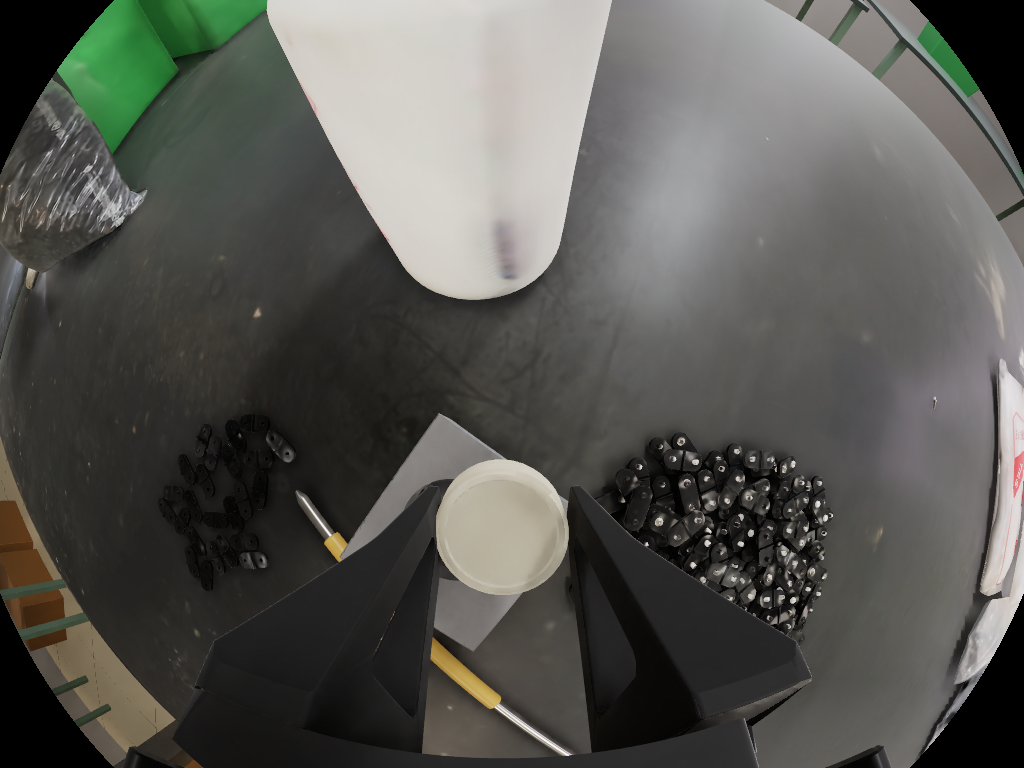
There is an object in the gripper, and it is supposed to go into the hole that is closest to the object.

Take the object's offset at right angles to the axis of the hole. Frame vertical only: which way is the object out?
Toward the top
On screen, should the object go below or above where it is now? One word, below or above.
below
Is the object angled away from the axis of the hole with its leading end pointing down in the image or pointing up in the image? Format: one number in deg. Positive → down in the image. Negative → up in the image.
-1
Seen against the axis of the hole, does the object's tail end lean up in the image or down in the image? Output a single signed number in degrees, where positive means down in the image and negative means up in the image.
1
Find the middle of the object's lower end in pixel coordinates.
(502, 517)
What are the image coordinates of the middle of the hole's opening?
(453, 531)
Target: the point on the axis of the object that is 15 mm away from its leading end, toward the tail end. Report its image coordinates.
(501, 527)
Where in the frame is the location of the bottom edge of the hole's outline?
(454, 581)
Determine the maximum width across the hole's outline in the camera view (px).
109
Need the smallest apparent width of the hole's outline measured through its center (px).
99
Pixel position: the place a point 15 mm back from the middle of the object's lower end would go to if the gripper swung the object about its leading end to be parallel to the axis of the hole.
(501, 526)
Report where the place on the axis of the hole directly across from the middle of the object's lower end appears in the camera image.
(442, 547)
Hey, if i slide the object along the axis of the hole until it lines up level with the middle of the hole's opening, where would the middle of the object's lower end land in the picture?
(503, 505)
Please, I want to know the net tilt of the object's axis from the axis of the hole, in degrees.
1
